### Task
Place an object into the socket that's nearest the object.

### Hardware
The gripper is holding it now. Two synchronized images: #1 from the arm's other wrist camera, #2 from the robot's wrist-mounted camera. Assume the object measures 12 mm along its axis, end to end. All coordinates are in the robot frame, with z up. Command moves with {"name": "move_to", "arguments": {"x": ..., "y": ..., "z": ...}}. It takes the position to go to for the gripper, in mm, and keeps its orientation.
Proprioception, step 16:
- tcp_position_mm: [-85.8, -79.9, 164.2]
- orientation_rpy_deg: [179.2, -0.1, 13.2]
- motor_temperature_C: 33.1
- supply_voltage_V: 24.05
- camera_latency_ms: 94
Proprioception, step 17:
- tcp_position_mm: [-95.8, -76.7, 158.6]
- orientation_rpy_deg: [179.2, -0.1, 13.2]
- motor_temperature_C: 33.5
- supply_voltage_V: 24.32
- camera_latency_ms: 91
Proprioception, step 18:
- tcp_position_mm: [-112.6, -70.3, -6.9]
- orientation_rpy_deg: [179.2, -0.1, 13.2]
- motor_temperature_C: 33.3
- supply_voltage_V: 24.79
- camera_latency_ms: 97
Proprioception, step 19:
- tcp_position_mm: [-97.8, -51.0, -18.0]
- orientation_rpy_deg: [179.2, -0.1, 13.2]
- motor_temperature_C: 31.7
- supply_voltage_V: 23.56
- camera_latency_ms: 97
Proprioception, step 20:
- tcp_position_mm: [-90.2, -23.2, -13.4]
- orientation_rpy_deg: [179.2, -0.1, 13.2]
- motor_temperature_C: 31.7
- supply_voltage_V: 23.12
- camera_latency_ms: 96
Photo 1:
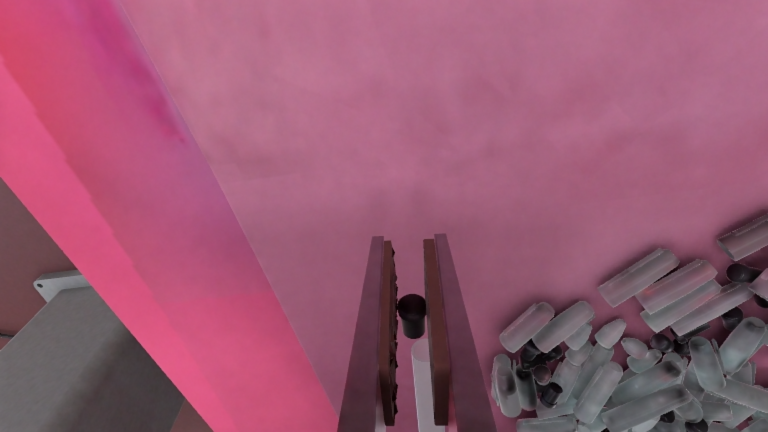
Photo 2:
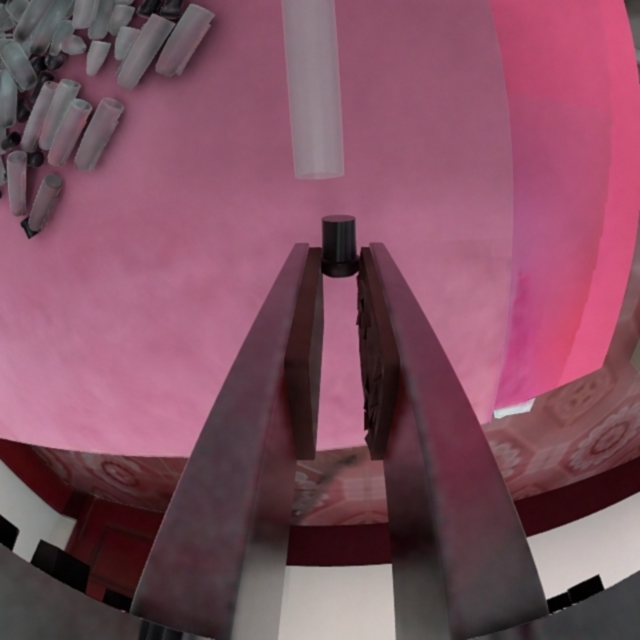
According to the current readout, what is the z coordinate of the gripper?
-13.4 mm
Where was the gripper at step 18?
[-112.6, -70.3, -6.9]
